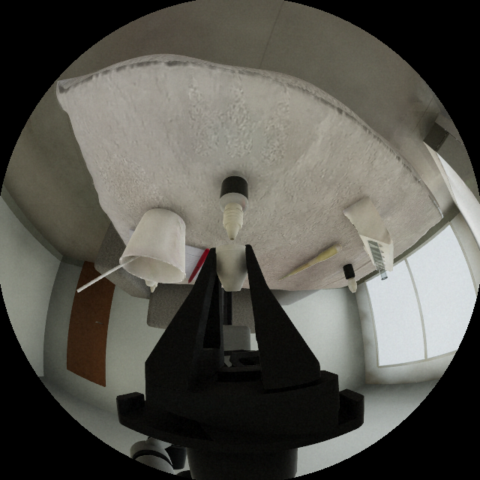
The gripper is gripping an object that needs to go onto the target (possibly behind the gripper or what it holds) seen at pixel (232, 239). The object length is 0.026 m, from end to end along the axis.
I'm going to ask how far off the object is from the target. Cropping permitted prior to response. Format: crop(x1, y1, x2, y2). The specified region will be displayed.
crop(190, 220, 290, 320)
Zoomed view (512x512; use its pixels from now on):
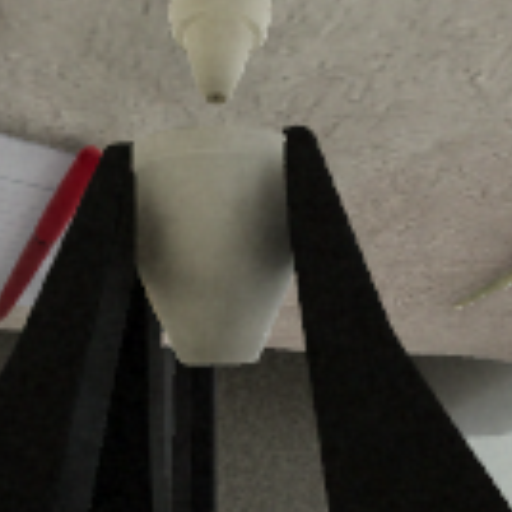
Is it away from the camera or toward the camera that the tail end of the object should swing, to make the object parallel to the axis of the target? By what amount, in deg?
toward, 14 degrees
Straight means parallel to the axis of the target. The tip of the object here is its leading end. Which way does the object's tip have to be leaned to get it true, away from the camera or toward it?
Away
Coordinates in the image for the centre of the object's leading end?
[213, 147]
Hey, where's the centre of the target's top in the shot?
[216, 98]
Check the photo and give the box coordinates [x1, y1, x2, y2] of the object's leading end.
[132, 123, 293, 167]
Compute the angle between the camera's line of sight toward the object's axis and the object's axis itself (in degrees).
75 degrees
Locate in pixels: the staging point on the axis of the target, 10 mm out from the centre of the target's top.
[215, 169]
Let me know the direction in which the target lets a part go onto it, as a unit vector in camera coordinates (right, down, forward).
[-0.02, -0.84, 0.54]
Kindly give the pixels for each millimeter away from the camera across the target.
4.4
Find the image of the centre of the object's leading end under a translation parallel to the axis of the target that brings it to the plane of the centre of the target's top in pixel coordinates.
[213, 97]
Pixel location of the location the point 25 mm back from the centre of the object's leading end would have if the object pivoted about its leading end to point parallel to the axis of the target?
[212, 349]
